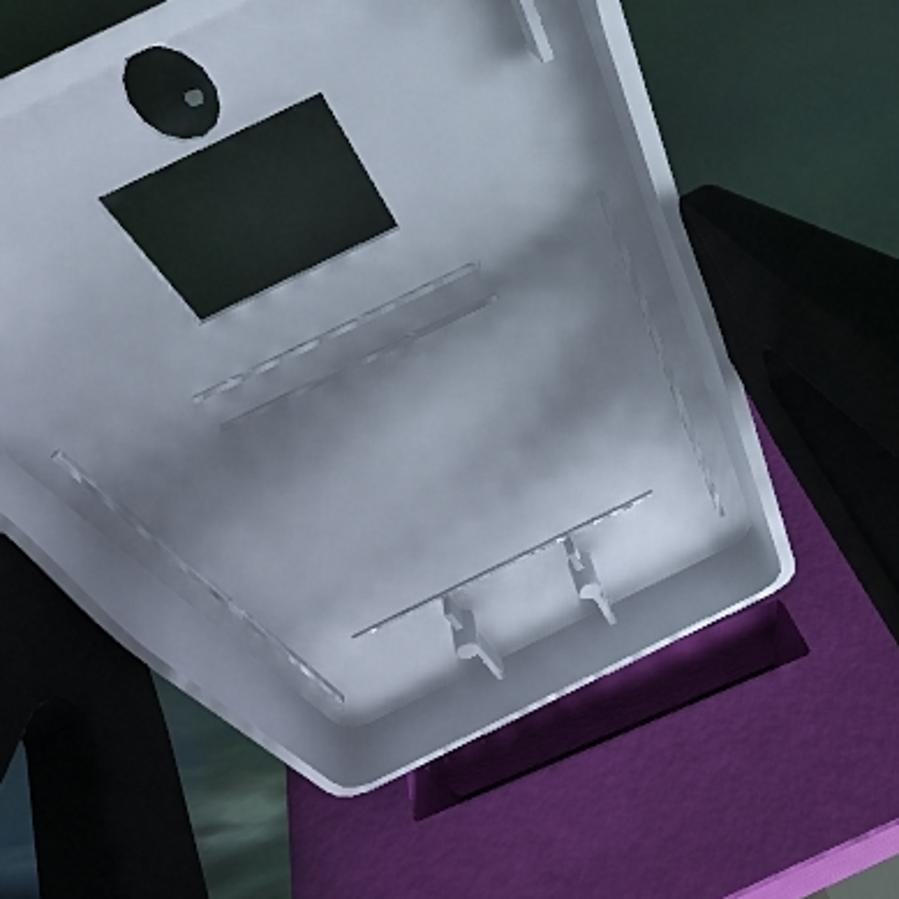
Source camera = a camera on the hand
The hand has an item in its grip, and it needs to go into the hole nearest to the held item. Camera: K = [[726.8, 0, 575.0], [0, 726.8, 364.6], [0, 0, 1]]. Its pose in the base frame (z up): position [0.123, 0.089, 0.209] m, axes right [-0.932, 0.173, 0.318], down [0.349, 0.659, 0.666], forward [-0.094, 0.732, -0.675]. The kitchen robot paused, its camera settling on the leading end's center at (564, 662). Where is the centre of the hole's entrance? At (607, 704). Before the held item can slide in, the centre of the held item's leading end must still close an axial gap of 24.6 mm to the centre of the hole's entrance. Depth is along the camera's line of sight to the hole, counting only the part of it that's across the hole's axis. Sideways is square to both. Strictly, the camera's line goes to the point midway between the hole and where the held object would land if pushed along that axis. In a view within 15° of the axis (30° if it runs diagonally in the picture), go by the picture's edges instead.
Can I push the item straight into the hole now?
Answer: No. Swing the item's tail end 6° right and 12° to the near side, pivoting on its leading end. Move the item 3.1 mm right. Then slide it straight in.
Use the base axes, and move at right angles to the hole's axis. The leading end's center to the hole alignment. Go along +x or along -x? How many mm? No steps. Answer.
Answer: 3.0 mm -x
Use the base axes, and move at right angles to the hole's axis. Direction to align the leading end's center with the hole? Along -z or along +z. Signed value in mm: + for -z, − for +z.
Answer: 0.9
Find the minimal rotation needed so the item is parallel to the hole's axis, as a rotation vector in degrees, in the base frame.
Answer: [-11, 0, -7]
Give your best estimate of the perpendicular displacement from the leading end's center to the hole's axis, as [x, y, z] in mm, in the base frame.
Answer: [-3.0, 0.0, -0.9]
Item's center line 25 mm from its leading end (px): (488, 558)
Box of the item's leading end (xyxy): [348, 533, 795, 803]
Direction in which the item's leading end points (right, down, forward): [0.35, 0.73, 0.59]
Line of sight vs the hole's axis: 19°
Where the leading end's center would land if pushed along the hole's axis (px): (591, 716)
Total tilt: 13°
